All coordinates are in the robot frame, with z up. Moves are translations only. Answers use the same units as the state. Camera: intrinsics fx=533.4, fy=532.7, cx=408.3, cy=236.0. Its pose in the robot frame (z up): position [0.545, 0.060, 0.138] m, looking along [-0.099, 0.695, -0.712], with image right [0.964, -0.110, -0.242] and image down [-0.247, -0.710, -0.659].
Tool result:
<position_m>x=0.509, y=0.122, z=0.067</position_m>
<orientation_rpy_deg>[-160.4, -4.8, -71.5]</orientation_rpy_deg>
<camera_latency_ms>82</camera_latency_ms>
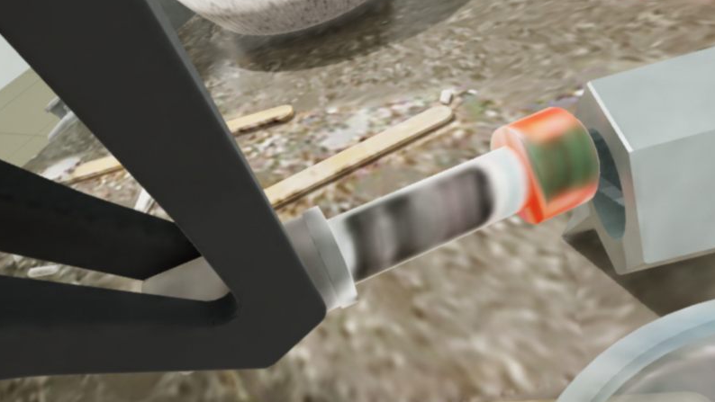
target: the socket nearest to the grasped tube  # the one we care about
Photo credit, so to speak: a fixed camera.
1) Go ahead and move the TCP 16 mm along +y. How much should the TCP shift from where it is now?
x=0.000, y=0.016, z=0.000
